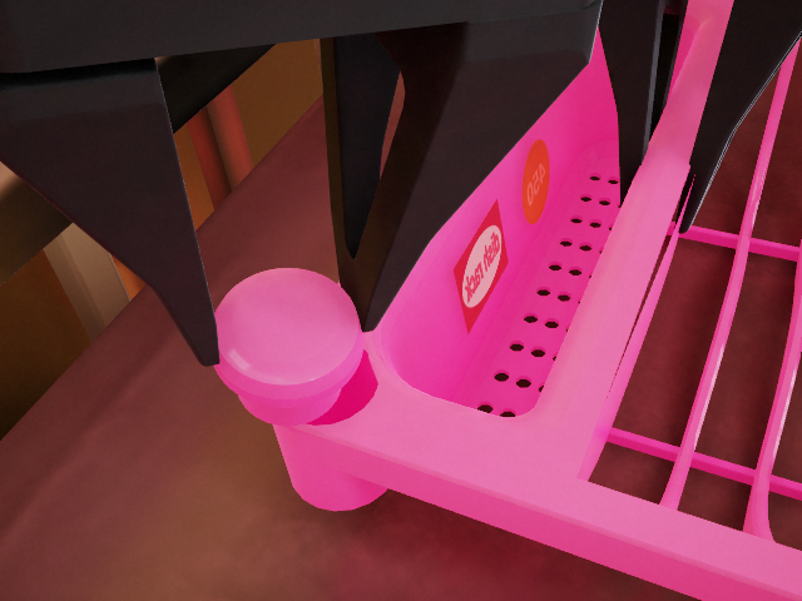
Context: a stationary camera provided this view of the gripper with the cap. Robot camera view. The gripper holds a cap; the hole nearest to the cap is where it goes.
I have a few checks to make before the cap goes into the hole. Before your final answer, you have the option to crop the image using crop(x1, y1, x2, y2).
crop(150, 210, 440, 500)
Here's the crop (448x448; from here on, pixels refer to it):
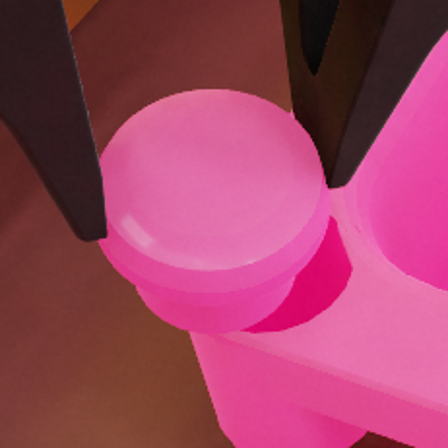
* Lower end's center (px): (215, 261)
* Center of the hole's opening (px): (271, 265)
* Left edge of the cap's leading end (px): (133, 277)
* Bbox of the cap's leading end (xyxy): [131, 193, 297, 334]
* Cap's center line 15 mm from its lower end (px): (212, 198)
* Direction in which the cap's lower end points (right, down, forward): [-0.08, 0.60, 0.80]
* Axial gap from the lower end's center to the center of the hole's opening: 9 mm
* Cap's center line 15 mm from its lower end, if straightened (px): (193, 184)
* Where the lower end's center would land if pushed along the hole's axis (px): (227, 302)
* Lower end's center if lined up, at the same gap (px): (262, 223)
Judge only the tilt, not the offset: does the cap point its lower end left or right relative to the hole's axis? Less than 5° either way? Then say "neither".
Left
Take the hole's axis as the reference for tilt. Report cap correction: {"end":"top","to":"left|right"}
{"end":"top","to":"left"}
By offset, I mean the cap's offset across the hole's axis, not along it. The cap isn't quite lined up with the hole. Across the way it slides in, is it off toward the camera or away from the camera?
toward
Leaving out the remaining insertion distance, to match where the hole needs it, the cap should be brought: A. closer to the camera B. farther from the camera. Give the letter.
B
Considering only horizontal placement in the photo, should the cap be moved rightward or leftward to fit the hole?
It should be moved rightward.
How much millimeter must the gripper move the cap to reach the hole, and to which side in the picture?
7 mm to the right
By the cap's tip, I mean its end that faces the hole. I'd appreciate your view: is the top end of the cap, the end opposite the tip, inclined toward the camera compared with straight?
Yes
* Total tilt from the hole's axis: 12.8°
